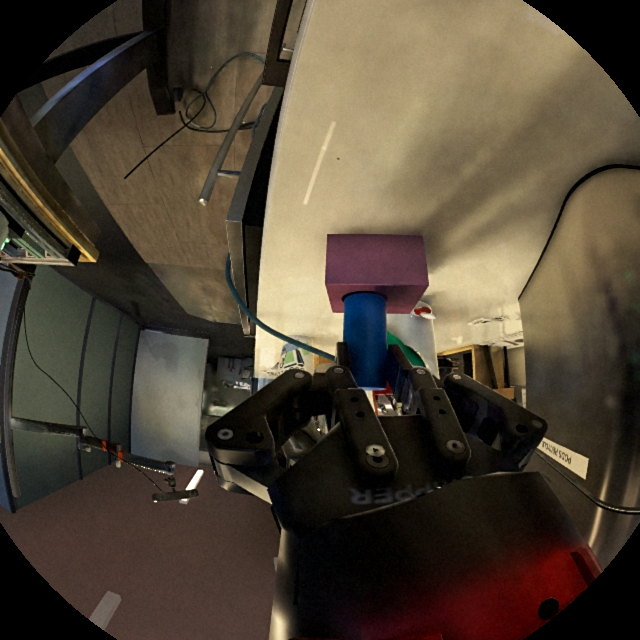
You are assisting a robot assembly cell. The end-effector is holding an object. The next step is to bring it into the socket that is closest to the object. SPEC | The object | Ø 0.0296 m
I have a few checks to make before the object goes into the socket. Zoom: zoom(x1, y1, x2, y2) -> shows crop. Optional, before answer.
zoom(270, 240, 430, 400)
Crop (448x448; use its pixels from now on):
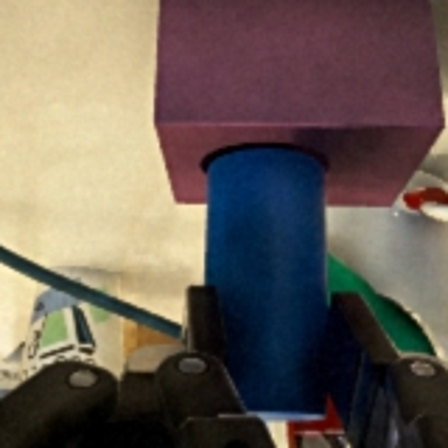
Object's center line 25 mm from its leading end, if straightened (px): (265, 269)
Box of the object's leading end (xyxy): [207, 146, 324, 193]
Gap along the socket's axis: 2.1 mm
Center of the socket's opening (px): (265, 166)
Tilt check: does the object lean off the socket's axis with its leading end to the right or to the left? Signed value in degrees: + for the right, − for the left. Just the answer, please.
0
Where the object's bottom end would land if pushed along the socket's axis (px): (266, 163)
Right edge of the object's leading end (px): (324, 171)
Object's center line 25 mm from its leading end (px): (265, 267)
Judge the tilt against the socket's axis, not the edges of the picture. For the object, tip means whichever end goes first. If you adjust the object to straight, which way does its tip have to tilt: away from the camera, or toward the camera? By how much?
Toward the camera, 4 degrees
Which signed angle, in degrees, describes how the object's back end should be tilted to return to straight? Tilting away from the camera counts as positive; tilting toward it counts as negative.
+4°
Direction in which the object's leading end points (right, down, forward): [0.06, -0.94, 0.32]
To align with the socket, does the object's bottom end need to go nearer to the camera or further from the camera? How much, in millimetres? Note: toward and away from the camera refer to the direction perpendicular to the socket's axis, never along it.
2.2 mm further
